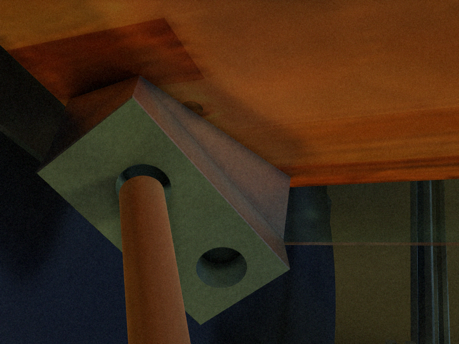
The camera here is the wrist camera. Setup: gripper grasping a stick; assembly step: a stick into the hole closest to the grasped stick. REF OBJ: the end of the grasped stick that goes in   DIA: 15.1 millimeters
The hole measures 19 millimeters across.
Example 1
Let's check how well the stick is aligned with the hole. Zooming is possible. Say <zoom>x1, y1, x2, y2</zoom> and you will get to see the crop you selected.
<zoom>20, 100, 240, 320</zoom>
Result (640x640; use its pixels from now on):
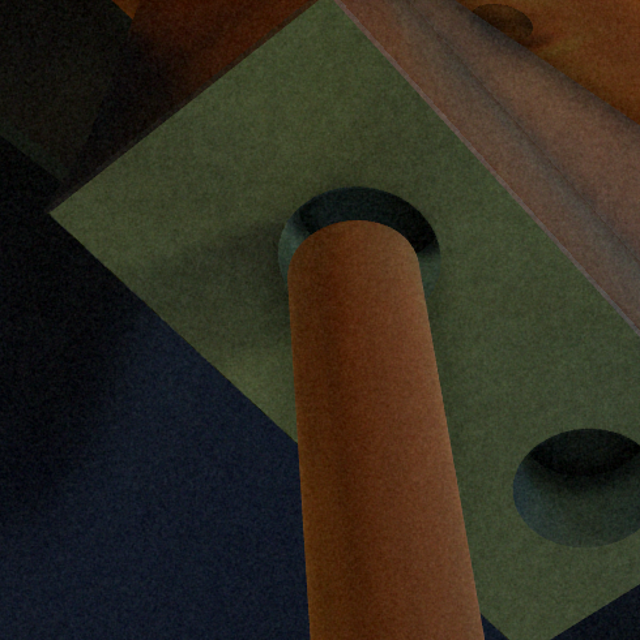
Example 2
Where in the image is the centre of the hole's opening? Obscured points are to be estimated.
(359, 258)
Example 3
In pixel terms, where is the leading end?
(353, 271)
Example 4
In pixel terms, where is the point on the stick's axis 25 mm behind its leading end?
(373, 418)
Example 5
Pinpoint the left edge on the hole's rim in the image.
(278, 242)
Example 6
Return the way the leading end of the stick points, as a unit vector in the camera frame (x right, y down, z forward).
[-0.21, -0.57, 0.79]
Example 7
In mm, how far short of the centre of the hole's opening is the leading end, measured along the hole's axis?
3.6 mm
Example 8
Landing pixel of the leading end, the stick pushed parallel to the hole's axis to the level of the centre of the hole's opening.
(356, 256)
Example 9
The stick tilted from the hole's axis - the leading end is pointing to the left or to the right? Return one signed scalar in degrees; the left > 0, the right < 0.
12
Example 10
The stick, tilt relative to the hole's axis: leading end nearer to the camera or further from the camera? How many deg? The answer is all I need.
Nearer, 6°
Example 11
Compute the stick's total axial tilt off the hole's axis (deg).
13°
